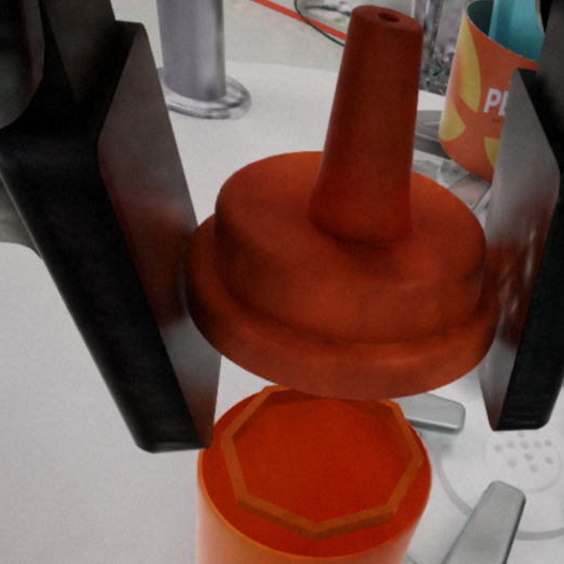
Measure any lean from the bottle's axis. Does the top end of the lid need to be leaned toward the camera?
Yes
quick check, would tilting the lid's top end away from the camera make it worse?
yes
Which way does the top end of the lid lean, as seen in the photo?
Left
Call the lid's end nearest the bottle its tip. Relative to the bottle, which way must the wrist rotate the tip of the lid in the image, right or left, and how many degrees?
Left, 4 degrees
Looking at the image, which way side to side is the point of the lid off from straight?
Right
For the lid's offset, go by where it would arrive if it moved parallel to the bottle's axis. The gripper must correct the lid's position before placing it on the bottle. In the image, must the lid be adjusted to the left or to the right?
To the left
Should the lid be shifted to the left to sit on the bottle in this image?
Yes
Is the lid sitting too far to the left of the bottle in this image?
No
